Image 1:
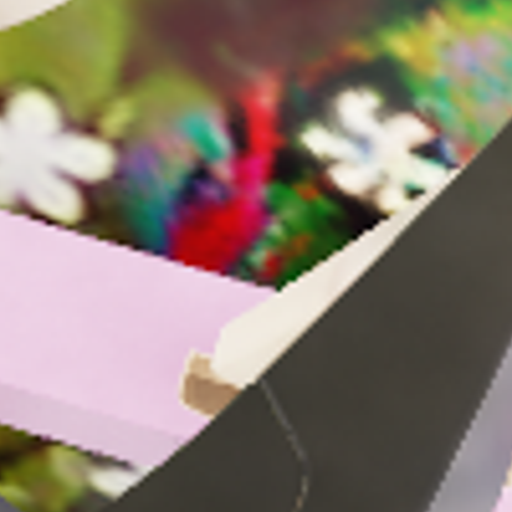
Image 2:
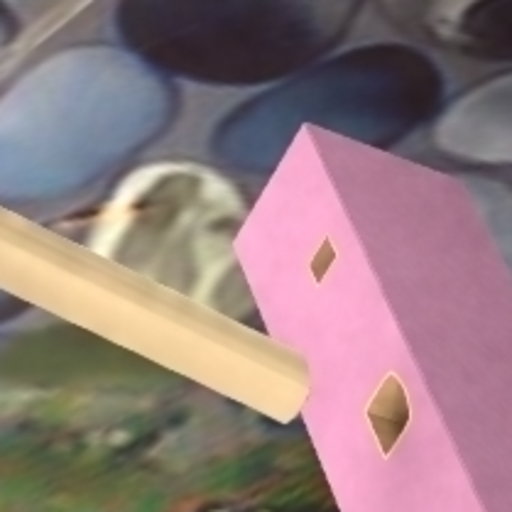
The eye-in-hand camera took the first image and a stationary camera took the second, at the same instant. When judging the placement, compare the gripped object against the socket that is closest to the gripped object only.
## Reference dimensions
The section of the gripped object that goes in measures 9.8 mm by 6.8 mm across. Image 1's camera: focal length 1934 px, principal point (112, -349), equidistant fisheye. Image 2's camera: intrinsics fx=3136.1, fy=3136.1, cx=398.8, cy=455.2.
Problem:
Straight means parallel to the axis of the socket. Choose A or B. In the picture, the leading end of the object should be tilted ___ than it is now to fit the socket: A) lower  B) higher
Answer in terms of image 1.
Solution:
A
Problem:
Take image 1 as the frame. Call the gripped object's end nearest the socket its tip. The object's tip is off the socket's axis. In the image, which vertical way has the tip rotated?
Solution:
Up
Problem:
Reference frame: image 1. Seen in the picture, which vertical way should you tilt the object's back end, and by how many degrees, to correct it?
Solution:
Up, 6°
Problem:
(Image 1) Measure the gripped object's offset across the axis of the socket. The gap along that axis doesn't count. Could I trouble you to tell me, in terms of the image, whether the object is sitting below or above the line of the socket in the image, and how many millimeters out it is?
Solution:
Above, 1.1 mm
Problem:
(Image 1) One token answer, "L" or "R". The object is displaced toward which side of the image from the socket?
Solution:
R
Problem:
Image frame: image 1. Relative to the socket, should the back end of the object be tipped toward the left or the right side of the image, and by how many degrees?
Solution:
Toward the left side, 4 degrees
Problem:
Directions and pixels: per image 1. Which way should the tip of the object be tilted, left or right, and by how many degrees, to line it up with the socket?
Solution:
Right, 4 degrees
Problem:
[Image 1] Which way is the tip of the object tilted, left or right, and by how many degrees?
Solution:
Left, 4 degrees
